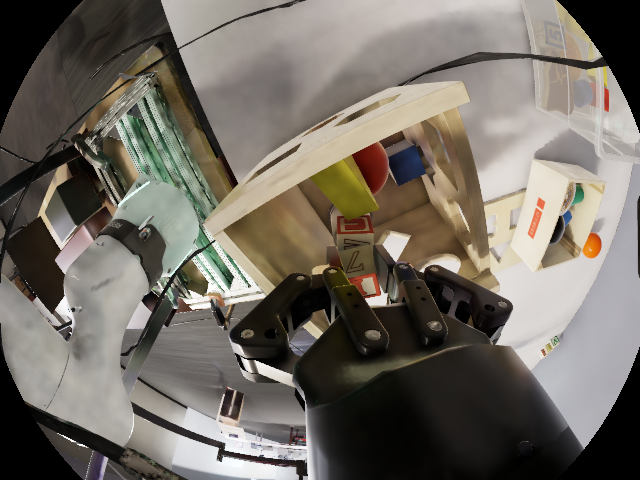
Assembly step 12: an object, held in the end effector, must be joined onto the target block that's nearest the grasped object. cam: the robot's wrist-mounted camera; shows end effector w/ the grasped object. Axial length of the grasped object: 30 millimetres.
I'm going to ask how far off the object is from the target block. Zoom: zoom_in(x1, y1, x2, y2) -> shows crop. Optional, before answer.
zoom_in(310, 210, 410, 310)
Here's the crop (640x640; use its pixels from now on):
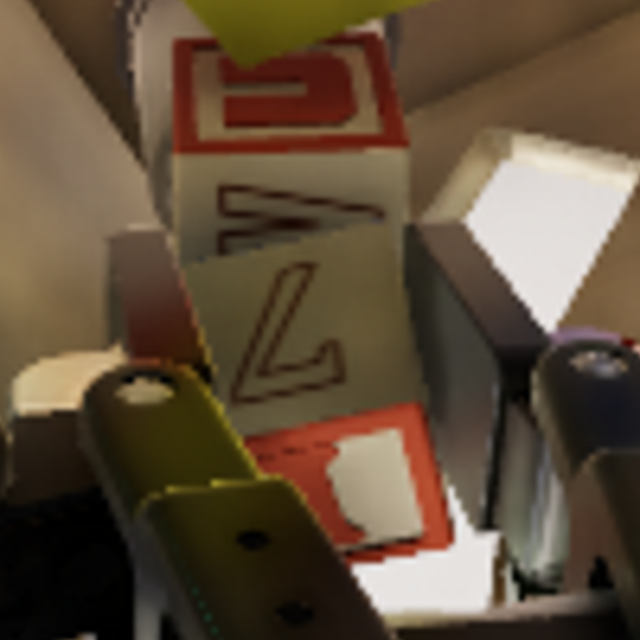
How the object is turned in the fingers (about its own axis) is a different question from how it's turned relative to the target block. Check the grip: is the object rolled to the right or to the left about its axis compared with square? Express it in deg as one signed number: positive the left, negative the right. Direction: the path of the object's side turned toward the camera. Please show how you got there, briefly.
Across its leading end, its midline runs from [186, 345] to [408, 296]
Square in the fingers, that would run from [182, 320] to [408, 321]
So it's rolled about 19° to the left
=> 19
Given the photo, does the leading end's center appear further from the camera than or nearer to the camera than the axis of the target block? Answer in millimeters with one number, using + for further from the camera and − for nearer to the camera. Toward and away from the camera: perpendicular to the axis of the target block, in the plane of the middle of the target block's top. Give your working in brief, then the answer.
Leading end at [297, 321], target block at [291, 248]
Gap along the axis ≈ 3.0 mm
Pushed straight on, it lands at [295, 306]
Its miss has a component of 58.9 px further from the camera
Scale that way ≈ 6.02 px/mm
Offset = 58.9 / 6.02 = 9.8 mm
=> 9.8
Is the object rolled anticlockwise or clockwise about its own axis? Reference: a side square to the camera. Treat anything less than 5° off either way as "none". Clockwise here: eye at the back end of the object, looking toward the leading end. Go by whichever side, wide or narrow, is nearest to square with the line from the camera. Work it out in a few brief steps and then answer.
Across its leading end, its midline runs from [186, 345] to [408, 296]
Square to the camera, that would run from [183, 335] to [410, 306]
So it's rolled about 7° anticlockwise
=> anticlockwise
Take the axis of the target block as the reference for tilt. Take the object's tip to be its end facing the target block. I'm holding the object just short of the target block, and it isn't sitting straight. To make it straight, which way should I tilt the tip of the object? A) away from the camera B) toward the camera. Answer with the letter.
A
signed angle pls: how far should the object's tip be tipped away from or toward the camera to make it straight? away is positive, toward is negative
+7°
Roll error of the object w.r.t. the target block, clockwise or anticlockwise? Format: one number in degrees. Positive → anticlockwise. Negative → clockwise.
14
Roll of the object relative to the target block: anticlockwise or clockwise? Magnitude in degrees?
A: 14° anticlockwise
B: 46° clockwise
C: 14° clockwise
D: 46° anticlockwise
A
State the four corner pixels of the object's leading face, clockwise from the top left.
[155, 267], [389, 214], [426, 369], [214, 414]
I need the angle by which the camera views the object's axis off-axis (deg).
47°
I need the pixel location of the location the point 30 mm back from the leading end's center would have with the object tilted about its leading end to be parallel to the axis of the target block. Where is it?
[313, 486]
